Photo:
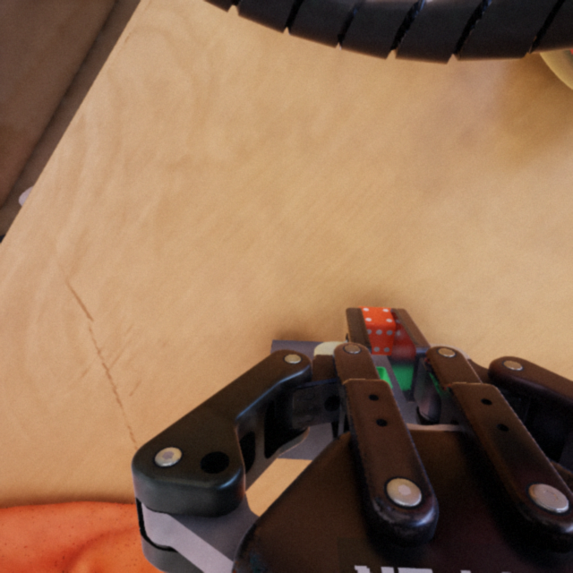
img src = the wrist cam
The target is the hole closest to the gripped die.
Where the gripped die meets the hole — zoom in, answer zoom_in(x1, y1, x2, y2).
zoom_in(310, 270, 440, 400)
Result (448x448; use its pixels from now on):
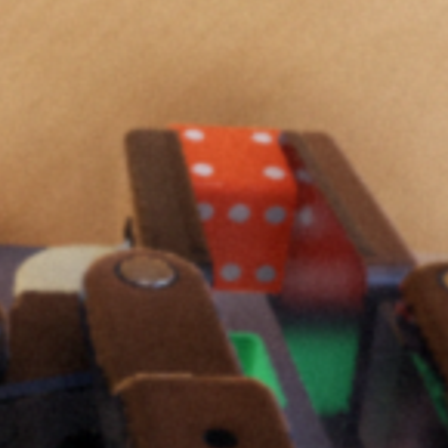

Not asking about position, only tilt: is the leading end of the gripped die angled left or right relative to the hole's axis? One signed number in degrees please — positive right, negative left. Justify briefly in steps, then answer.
Leading end at (218, 259)
10 mm back along its center line: (227, 191)
If it were straight, that would be at (226, 186)
The difference has a component of 1.8 px right
At about 8.46 px/mm, that's 1.8 / 8.46 = 0.2 mm
Its rear end leans asin(0.2 / 10) = 1° that way, so its leading end points left
Answer: -1

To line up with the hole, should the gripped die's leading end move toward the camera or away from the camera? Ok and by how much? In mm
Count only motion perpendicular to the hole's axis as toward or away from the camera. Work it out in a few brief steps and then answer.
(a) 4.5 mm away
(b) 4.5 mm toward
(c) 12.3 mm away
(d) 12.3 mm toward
Leading end at (218, 259), hole at (203, 366)
Gap along the axis ≈ 12.6 mm
Pushed straight in, it lands at (208, 348)
Its miss has a component of 18.6 px away from the camera
Scale that way ≈ 4.1 px/mm
Offset = 18.6 / 4.1 = 4.5 mm
Answer: b

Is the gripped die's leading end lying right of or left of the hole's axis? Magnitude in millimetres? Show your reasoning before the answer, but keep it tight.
Leading end at (218, 259), hole at (203, 366)
Gap along the axis ≈ 12.6 mm
Pushed straight in, it lands at (208, 348)
Its miss has a component of 3.3 px right
Scale that way ≈ 8.17 px/mm
Offset = 3.3 / 8.17 = 0.4 mm
Answer: 0.4 mm right

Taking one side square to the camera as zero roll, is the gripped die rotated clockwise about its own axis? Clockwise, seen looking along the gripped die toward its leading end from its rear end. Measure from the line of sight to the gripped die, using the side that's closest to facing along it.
No

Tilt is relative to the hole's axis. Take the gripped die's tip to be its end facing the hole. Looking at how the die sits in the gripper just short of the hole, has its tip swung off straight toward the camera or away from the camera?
Its tip has swung 7° away from the camera.

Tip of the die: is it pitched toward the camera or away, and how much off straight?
Away, 7°

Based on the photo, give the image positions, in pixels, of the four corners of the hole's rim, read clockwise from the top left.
(131, 330), (255, 336), (281, 406), (146, 399)

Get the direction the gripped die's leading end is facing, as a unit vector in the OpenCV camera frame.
[-0.02, 0.90, 0.44]
